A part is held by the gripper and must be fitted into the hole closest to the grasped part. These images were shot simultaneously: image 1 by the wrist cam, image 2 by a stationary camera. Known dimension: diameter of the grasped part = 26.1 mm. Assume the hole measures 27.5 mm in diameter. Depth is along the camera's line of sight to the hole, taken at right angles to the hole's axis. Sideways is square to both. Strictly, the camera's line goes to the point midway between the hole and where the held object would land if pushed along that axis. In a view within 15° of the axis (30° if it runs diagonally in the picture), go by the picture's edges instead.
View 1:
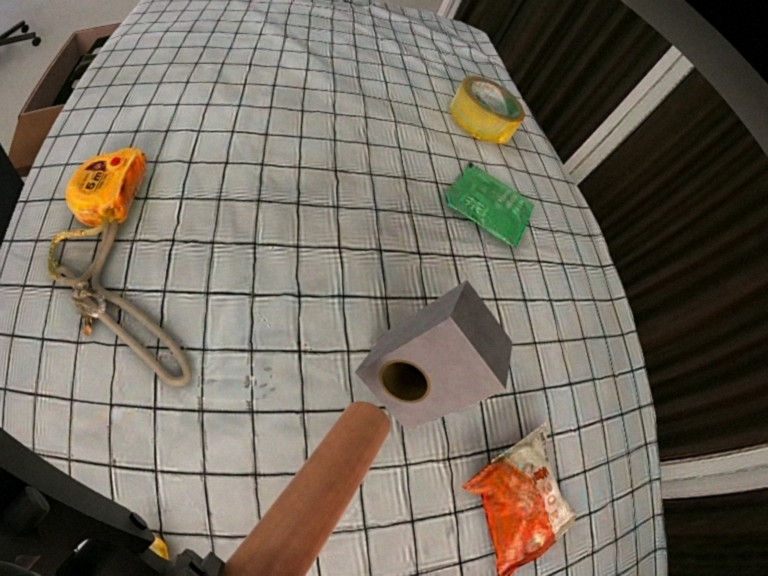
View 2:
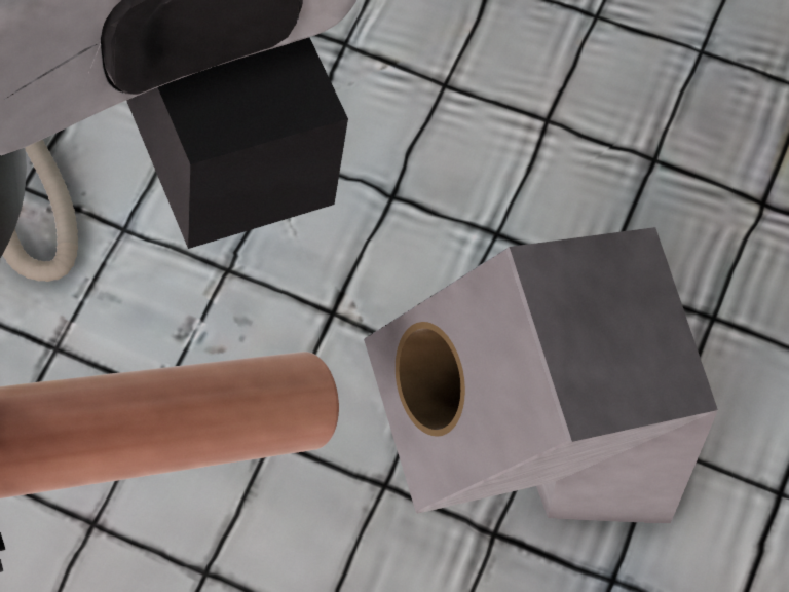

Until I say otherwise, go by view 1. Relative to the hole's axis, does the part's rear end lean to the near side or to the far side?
near side
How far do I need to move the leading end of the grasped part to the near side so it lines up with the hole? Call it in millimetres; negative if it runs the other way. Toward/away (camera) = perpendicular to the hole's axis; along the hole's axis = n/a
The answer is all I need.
8.6
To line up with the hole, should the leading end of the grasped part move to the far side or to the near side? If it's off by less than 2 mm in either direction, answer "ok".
near side
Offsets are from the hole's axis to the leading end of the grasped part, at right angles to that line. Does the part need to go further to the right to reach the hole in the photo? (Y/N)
Y
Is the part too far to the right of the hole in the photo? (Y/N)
N
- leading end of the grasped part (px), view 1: (368, 419)
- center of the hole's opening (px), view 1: (404, 382)
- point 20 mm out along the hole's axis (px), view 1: (392, 403)
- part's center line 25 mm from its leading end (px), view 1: (347, 450)
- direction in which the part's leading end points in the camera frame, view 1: [0.35, -0.33, 0.87]
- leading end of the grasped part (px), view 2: (312, 400)
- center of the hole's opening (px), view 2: (429, 379)
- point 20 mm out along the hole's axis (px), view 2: (368, 390)
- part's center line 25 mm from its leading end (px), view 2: (232, 410)
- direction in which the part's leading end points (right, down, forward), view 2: [0.79, -0.08, 0.60]
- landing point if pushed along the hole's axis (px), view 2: (406, 383)
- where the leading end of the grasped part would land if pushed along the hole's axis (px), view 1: (388, 385)
